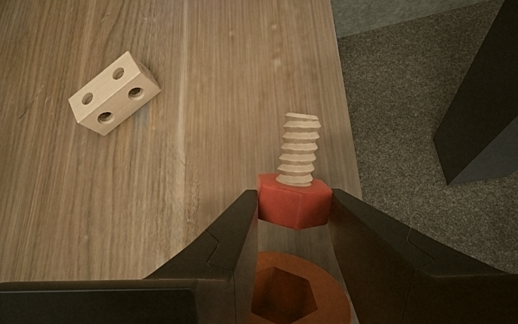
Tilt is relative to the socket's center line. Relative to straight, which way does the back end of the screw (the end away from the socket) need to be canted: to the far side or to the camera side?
Camera side

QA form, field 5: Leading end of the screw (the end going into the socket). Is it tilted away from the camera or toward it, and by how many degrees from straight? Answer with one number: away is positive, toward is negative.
-6°

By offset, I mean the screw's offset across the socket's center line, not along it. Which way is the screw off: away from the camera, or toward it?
toward
